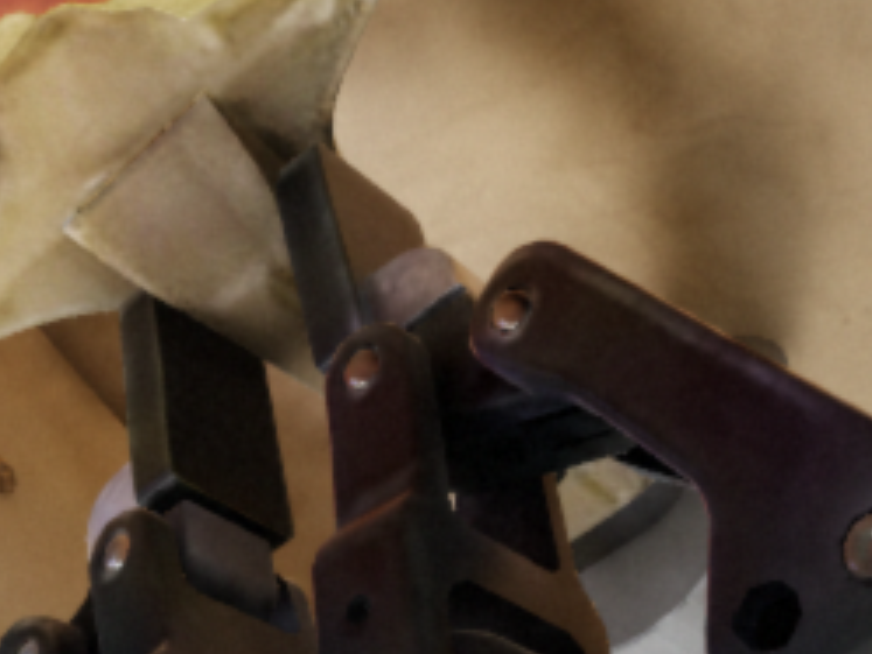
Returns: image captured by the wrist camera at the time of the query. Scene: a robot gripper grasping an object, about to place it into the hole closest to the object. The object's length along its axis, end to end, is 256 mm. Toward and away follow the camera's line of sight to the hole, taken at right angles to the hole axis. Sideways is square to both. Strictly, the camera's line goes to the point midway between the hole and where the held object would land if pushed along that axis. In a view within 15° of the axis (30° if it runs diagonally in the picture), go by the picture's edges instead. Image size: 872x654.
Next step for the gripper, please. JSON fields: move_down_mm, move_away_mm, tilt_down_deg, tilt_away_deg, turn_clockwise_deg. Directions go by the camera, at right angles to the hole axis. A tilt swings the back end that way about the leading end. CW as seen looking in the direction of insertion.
{"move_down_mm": 2.0, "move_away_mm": 1.6, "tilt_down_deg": 1, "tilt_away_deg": -1, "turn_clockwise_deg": 0}
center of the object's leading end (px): (587, 471)
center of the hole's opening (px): (592, 488)
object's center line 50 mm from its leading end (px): (399, 330)
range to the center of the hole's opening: 24.8 cm
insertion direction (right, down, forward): [0.65, 0.46, 0.60]
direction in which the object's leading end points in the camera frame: [0.65, 0.48, 0.60]
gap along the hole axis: 0.51 cm
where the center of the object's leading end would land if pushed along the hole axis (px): (604, 482)
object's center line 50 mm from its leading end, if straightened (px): (399, 334)
